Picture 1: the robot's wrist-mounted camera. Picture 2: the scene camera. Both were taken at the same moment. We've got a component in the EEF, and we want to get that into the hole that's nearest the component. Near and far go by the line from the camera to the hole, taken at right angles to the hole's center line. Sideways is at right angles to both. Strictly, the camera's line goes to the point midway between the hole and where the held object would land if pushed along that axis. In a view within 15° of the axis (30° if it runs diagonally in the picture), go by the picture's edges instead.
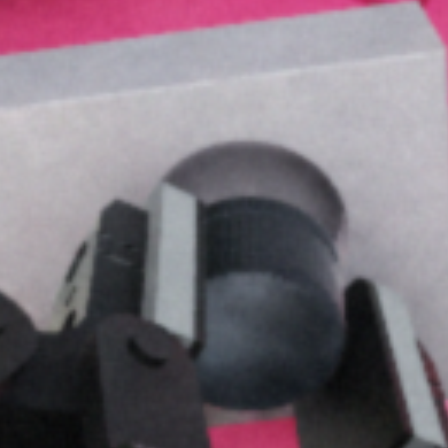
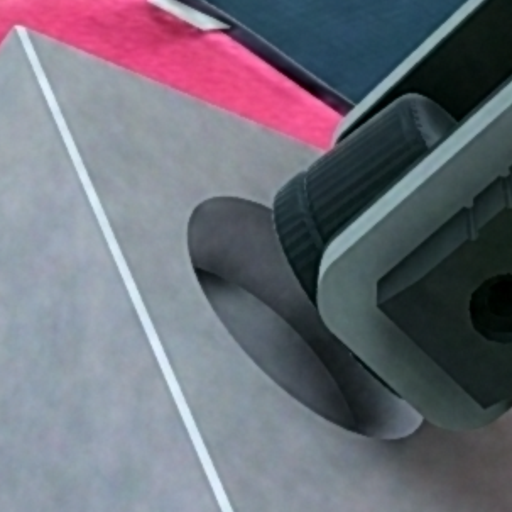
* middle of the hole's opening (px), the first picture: (245, 239)
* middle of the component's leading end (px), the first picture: (249, 271)
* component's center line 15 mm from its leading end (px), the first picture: (250, 333)
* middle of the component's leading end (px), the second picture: (357, 300)
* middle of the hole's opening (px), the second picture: (312, 314)
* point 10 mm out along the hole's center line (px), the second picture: (375, 252)
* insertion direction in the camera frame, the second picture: [-0.67, 0.59, 0.44]
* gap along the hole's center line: 3.3 mm
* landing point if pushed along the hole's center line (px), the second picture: (337, 320)
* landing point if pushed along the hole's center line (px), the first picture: (249, 261)
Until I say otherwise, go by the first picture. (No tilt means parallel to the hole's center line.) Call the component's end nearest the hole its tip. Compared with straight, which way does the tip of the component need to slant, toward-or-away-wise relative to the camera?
Away from the camera
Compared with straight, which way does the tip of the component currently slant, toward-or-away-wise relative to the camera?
Toward the camera
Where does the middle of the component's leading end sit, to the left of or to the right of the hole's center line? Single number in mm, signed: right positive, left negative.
0.6
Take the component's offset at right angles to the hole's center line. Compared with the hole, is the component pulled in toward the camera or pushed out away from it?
Pushed out
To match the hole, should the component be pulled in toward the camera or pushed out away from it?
Pulled in
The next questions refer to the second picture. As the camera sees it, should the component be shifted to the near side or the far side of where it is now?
the near side
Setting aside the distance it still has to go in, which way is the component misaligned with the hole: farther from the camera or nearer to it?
Farther
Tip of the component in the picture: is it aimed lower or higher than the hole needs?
higher
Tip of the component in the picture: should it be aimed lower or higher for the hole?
lower
